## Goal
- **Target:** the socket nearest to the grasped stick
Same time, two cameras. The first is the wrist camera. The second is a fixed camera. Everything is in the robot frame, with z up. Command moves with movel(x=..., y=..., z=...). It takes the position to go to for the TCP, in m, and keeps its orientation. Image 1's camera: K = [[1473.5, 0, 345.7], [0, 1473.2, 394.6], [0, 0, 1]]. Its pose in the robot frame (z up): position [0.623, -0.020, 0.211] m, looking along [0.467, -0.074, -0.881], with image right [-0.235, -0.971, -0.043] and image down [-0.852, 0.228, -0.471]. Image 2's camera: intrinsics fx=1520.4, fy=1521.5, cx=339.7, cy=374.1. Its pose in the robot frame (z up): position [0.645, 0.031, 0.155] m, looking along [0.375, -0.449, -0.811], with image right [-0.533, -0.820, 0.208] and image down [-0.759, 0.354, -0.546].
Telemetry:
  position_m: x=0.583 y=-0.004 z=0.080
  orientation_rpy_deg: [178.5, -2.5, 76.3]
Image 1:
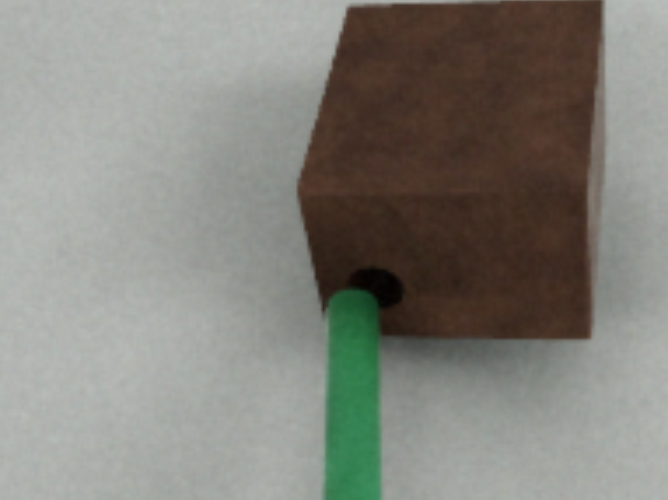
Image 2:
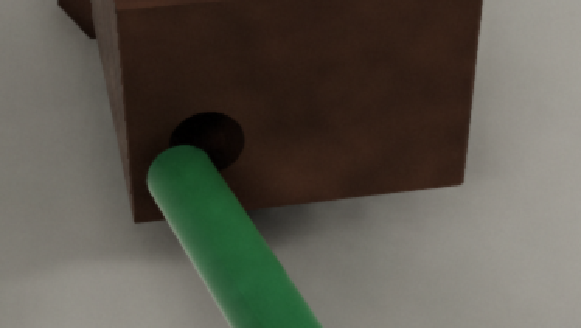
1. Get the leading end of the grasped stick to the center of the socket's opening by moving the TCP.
movel(x=0.584, y=-0.008, z=0.083)
